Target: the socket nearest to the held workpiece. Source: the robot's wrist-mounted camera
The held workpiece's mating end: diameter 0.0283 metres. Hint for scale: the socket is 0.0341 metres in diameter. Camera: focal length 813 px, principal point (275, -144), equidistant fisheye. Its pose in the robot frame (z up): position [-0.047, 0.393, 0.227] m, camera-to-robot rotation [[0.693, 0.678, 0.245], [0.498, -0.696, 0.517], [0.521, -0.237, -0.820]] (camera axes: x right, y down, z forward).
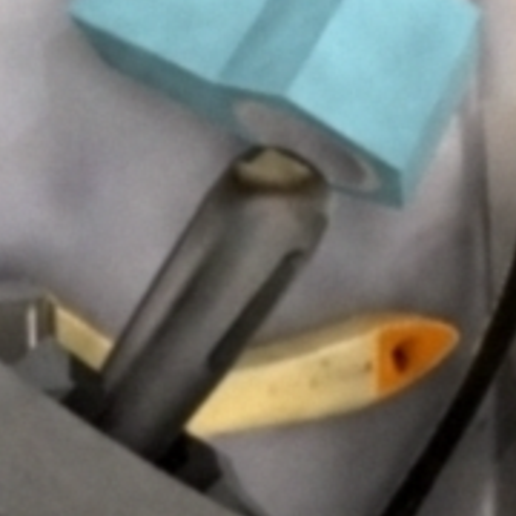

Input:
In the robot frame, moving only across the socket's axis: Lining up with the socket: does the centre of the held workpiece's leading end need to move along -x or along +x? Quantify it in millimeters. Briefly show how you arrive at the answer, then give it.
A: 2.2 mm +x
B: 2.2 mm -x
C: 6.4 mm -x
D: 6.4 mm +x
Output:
Move right ≈ -0.4 mm, along [0.86, 0.00, 0.51]
Move farther from the camera ≈ 5.0 mm, along [0.51, 0.00, -0.86]
x: -0.4 × 0.86 + 5.0 × 0.51 = 2.2 mm
Answer: A
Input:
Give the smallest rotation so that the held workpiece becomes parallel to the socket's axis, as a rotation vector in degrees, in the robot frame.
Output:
[-1, 0, 1]
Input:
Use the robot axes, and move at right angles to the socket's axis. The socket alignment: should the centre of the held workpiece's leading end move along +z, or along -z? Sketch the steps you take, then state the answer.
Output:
Move right ≈ -0.4 mm, along [0.86, 0.00, 0.51]
Move farther from the camera ≈ 5.0 mm, along [0.51, 0.00, -0.86]
z: -0.4 × 0.51 + 5.0 × -0.86 = -4.5 mm
Answer: -z
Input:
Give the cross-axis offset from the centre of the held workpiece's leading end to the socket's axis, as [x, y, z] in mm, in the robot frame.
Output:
[2.2, 0.0, -4.5]
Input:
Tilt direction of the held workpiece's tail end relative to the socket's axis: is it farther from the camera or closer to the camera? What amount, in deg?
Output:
1° farther
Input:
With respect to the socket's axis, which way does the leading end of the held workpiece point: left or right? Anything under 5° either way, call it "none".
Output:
none
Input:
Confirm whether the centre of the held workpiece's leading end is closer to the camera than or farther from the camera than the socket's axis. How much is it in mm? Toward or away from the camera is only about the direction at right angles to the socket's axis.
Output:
Unclear from this view: probably between 7.0 mm closer and 5.0 mm farther. I'd look again from closer, or from another side.
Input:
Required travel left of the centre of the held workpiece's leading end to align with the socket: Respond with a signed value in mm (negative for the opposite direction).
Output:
0.4
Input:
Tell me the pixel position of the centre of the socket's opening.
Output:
(304, 148)
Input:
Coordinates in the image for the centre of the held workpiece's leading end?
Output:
(300, 158)
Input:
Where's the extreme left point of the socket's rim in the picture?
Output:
(243, 112)
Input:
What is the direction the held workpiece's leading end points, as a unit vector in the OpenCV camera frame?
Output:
[0.51, -0.69, 0.50]
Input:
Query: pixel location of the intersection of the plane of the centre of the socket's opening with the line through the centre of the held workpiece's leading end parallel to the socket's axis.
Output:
(308, 144)
